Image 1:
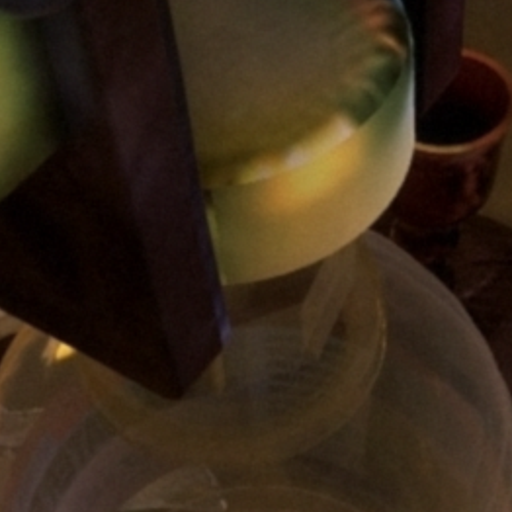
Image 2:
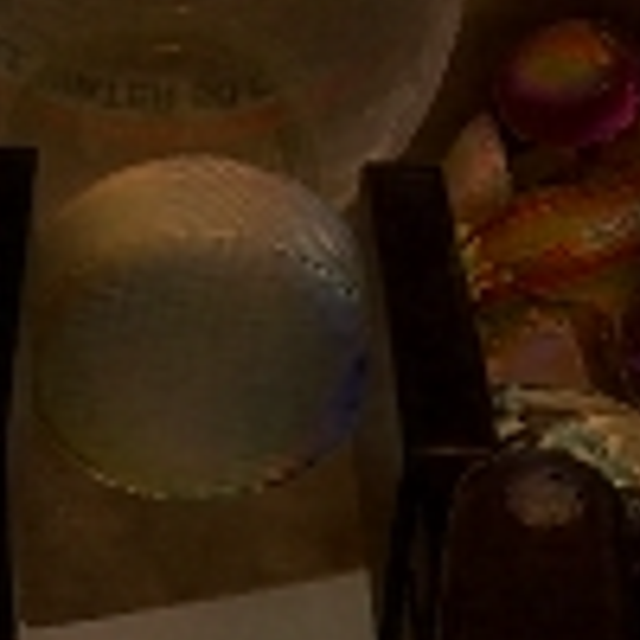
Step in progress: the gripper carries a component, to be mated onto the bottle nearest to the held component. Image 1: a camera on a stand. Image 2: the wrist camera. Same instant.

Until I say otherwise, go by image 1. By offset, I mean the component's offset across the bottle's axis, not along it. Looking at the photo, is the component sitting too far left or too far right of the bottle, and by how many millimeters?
Too far right, 2.0 mm
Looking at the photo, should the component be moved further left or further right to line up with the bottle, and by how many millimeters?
Further left, 2.0 mm
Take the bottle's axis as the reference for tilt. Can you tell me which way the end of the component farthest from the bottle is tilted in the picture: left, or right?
Left
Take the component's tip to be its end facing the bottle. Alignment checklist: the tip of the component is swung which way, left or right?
right
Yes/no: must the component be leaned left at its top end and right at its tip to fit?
no
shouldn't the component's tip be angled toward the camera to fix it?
no
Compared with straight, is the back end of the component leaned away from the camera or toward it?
Away from the camera
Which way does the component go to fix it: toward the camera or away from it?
Toward the camera, 2.4 mm.
